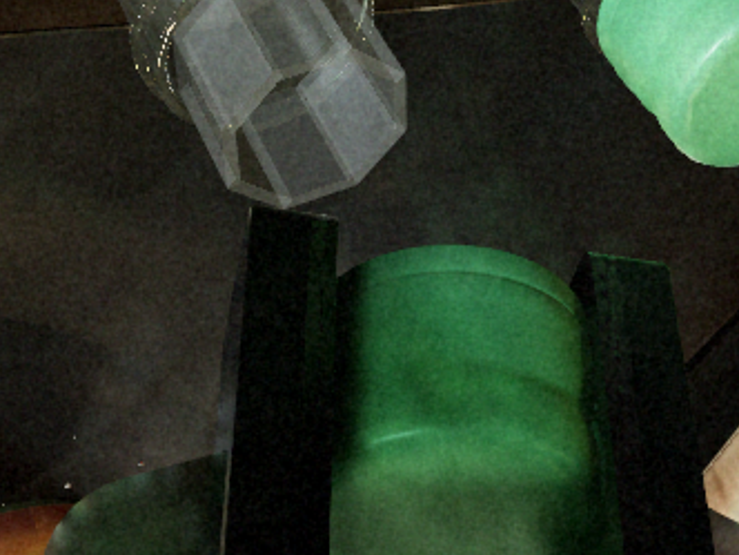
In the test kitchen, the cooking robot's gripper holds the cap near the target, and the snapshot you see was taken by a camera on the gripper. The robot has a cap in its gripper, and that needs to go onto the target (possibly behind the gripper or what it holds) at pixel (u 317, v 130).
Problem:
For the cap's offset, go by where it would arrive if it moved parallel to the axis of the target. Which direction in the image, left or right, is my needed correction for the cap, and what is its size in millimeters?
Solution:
Left, 0.9 mm

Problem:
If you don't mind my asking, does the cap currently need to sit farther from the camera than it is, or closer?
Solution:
closer

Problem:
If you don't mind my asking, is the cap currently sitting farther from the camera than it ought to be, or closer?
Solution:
farther

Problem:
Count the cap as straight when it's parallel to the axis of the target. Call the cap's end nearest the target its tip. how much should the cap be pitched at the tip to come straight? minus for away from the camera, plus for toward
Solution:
+8.0°

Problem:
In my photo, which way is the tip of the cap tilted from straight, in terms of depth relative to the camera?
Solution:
Away from the camera

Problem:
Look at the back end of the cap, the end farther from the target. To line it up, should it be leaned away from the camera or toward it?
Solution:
Away

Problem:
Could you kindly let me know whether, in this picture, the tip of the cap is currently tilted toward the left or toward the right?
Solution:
The tip is tilted toward the right.

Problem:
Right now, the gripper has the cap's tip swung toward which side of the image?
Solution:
Right
